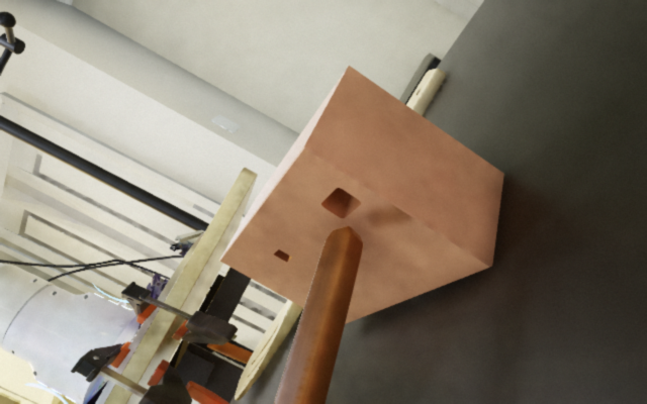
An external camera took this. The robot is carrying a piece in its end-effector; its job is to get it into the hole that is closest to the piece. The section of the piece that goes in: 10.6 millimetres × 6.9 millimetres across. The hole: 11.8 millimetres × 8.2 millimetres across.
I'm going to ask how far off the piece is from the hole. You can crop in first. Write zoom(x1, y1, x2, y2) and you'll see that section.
zoom(220, 140, 470, 390)
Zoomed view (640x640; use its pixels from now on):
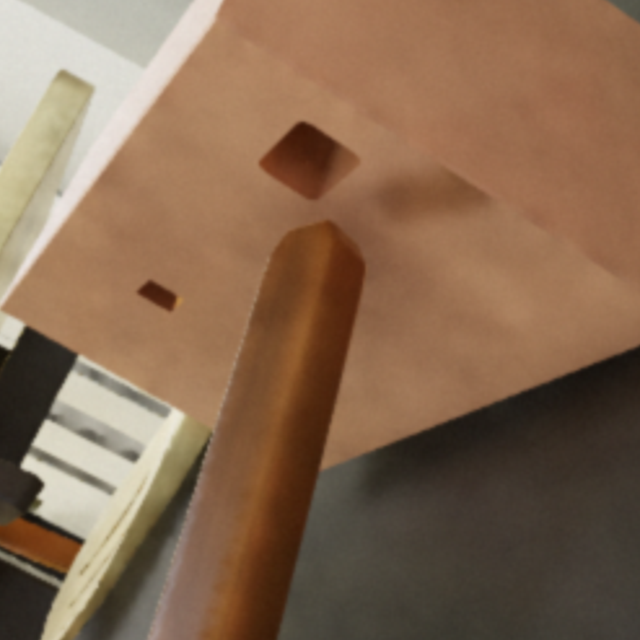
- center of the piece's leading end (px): (324, 236)
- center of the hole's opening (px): (308, 162)
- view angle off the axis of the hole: 54 degrees
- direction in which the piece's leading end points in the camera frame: [0.26, -0.79, 0.56]
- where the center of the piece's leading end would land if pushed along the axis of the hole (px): (334, 210)
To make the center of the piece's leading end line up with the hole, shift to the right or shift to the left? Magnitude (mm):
4.7 mm left
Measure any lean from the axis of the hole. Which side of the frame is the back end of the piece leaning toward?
Right
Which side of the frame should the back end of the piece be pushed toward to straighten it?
Left
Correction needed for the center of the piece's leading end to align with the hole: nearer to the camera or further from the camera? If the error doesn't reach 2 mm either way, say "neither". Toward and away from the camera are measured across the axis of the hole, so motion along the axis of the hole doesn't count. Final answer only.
nearer
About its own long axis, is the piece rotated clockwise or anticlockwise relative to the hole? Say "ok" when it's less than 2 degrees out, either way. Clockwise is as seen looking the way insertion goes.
clockwise
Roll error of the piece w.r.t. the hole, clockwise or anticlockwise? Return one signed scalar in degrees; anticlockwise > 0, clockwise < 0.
-22
